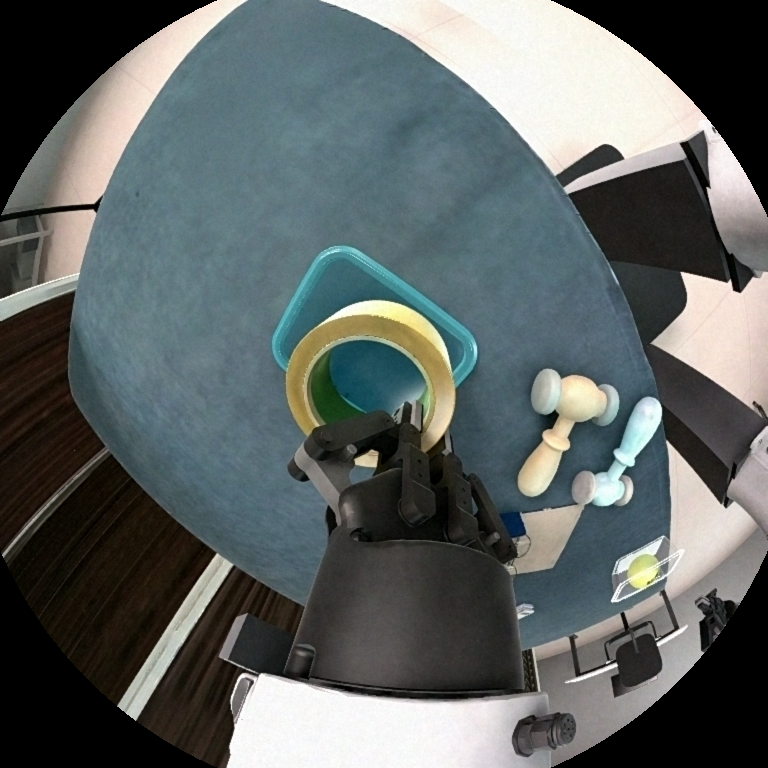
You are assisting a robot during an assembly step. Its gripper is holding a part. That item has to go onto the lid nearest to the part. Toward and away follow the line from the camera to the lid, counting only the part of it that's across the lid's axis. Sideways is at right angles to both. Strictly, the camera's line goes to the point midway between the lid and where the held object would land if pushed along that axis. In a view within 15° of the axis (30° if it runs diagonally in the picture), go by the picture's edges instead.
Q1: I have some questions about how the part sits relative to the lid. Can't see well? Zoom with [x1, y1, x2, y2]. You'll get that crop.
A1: [170, 150, 560, 540]
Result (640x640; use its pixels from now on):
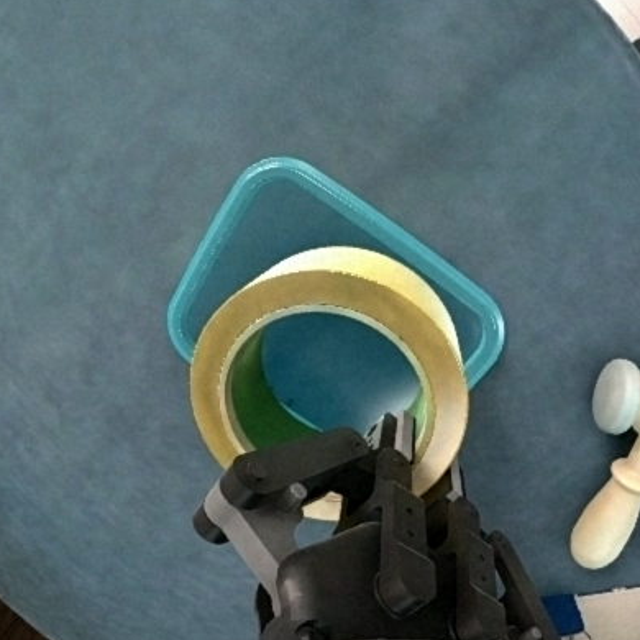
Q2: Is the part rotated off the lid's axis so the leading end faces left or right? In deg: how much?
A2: 0°
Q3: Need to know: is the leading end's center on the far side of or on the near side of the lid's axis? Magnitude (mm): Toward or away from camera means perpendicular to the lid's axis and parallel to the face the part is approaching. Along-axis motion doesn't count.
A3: Far side, 8.1 mm
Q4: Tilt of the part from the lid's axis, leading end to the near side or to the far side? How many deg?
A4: 0°
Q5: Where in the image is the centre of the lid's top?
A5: (324, 331)
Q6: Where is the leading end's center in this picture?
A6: (341, 362)
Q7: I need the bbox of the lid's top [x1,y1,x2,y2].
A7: [157, 145, 518, 485]
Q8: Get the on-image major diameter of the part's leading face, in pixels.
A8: 229 px
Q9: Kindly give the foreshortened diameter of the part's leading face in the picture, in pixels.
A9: 210 px
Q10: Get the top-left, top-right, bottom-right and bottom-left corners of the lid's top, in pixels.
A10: (263, 145), (518, 329), (375, 485), (157, 339)
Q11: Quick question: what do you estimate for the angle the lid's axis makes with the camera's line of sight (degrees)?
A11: 22°
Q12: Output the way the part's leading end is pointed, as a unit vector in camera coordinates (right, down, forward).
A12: [0.13, -0.43, 0.90]
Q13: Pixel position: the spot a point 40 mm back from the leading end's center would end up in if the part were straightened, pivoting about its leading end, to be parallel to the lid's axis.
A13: (326, 402)
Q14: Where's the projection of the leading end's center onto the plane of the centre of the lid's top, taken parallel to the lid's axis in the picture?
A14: (343, 358)
